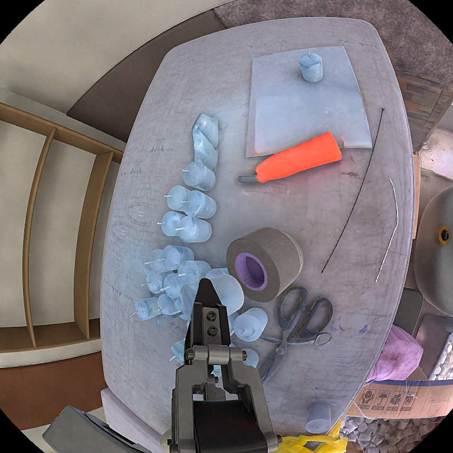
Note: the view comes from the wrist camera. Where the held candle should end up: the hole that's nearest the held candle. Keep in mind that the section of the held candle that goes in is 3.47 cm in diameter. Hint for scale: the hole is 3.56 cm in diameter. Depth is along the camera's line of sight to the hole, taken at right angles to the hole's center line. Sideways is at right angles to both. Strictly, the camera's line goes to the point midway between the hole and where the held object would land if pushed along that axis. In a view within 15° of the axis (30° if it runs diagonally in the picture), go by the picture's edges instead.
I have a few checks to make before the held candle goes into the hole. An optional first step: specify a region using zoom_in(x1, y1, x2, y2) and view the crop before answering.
zoom_in(150, 180, 360, 390)
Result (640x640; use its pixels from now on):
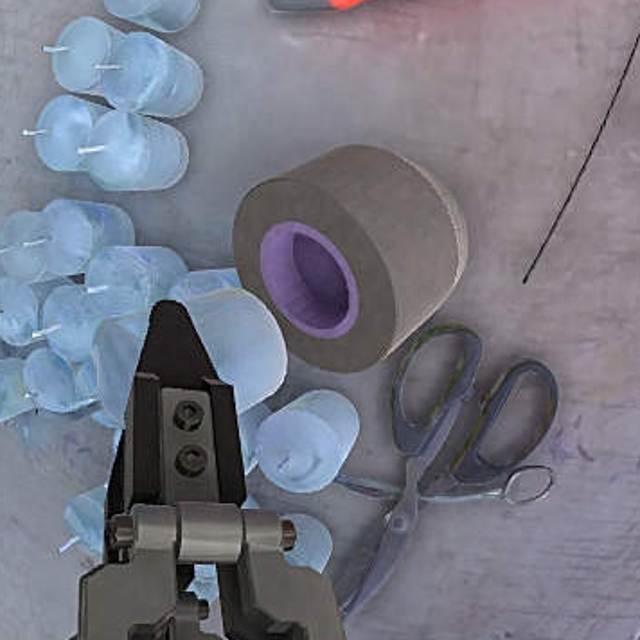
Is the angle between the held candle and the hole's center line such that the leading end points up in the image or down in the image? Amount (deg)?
Down, 8 deg
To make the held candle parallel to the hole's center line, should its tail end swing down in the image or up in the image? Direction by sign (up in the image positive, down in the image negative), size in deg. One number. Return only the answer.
-8
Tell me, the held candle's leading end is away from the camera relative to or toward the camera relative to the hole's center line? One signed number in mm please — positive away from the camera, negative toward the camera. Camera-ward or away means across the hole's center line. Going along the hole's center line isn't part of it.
-6.3
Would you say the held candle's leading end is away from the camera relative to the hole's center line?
No
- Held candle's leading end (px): (248, 340)
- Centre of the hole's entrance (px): (306, 282)
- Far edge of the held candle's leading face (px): (221, 356)
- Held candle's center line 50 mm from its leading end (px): (94, 402)
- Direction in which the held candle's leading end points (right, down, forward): [0.76, -0.13, 0.64]
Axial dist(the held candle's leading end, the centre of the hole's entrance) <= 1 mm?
No
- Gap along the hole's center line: 34.8 mm
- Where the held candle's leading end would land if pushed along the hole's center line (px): (326, 289)
